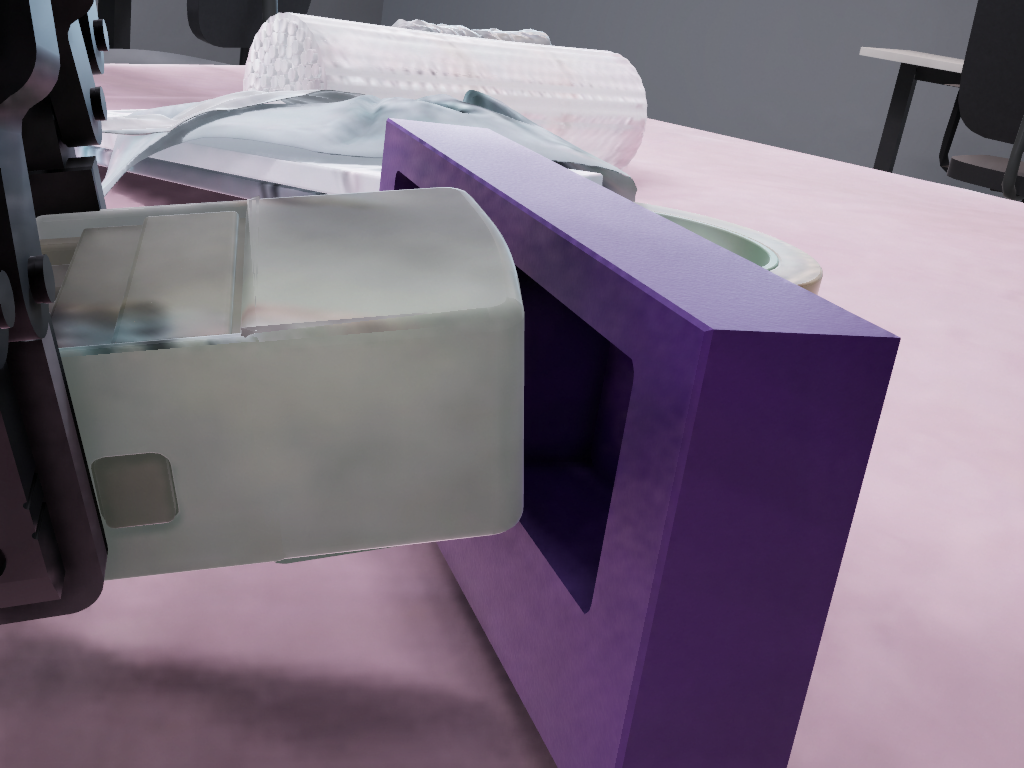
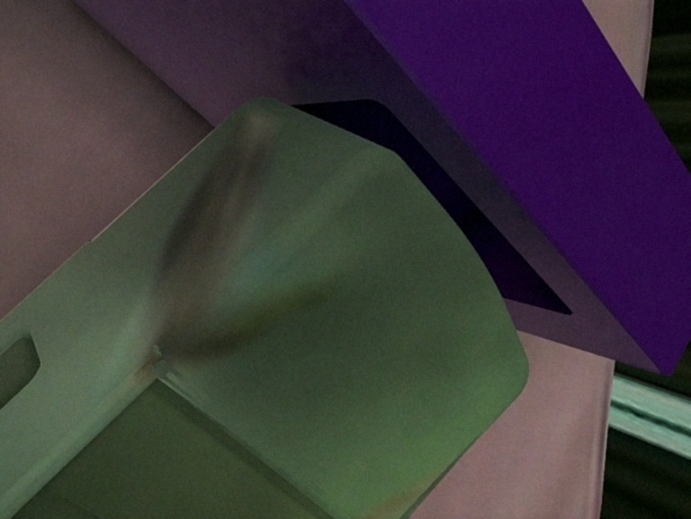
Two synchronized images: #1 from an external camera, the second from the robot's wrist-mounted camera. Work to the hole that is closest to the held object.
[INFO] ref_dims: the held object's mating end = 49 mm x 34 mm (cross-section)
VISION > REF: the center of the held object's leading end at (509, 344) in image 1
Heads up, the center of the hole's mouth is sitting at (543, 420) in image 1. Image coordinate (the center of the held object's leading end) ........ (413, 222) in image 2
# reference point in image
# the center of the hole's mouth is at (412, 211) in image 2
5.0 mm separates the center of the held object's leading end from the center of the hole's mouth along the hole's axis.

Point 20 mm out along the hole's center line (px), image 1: (412, 419)
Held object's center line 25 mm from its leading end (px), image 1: (339, 359)
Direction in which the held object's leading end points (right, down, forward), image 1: [0.98, -0.09, 0.16]
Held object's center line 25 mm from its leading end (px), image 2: (289, 344)
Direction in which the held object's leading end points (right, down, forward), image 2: [0.71, -0.69, 0.13]
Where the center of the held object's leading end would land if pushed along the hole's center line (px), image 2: (431, 194)
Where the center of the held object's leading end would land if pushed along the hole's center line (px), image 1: (540, 345)

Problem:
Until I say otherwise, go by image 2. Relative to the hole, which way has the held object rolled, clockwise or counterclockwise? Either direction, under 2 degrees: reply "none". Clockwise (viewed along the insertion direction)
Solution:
Clockwise

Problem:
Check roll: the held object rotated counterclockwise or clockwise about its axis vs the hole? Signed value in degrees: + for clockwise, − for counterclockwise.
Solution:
+8

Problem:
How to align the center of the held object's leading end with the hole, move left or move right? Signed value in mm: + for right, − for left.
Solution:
-1

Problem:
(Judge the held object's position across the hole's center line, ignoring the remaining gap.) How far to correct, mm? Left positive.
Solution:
1 mm

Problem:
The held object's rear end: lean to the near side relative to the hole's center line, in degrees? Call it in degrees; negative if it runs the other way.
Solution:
-4

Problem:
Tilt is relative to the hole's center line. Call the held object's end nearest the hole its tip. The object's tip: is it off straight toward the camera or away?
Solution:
Toward, by 4°.

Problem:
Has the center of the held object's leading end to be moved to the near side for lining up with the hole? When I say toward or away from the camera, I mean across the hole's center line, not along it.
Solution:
No

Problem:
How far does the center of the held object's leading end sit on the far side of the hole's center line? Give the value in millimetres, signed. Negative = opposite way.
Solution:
-11
